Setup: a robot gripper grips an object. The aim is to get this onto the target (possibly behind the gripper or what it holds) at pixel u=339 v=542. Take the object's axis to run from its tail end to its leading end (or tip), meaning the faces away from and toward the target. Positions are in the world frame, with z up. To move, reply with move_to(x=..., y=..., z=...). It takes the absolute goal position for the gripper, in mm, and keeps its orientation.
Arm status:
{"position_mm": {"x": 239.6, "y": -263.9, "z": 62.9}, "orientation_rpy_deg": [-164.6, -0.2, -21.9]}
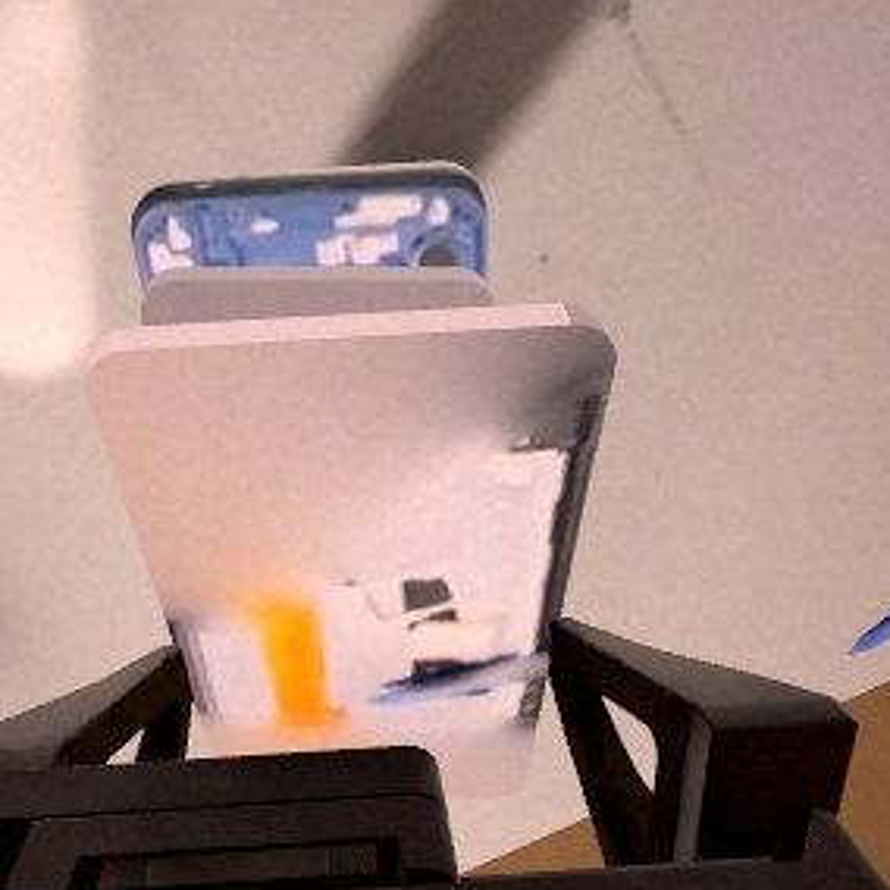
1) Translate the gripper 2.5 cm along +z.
move_to(x=239.6, y=-263.9, z=87.9)
